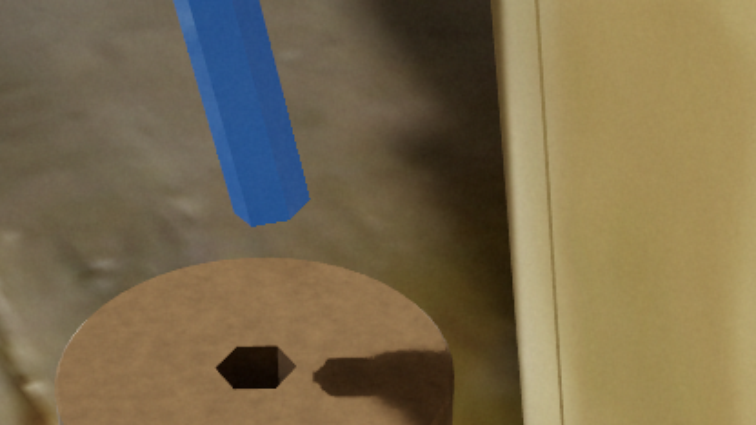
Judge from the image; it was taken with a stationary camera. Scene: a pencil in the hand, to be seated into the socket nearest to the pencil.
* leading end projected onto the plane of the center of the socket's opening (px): (279,371)
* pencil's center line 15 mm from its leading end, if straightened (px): (267,96)
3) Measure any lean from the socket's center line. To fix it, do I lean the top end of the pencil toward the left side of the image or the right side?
Right side
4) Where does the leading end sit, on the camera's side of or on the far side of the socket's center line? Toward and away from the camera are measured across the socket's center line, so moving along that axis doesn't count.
camera's side
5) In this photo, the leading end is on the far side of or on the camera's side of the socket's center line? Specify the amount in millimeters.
1.1 mm to the camera's side
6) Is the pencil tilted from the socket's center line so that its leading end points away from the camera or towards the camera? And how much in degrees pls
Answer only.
3° towards
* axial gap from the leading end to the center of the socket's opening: 25.3 mm
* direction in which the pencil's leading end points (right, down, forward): [0.17, 0.79, 0.59]
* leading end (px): (272,206)
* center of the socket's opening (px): (256,367)
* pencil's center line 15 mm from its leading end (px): (242,95)
